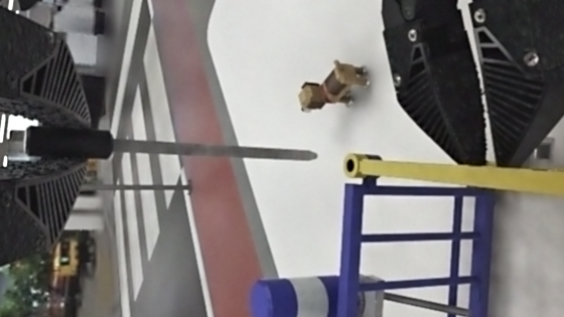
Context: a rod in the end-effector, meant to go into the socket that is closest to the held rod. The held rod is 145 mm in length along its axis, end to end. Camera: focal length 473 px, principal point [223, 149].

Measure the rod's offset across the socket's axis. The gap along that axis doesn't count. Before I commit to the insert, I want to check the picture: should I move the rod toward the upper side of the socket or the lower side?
Move it toward the lower side in the picture.
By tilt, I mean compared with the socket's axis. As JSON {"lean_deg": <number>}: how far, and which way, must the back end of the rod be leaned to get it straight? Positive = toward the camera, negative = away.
{"lean_deg": -4}
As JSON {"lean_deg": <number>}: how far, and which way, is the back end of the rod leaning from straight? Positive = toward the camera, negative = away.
{"lean_deg": 4}
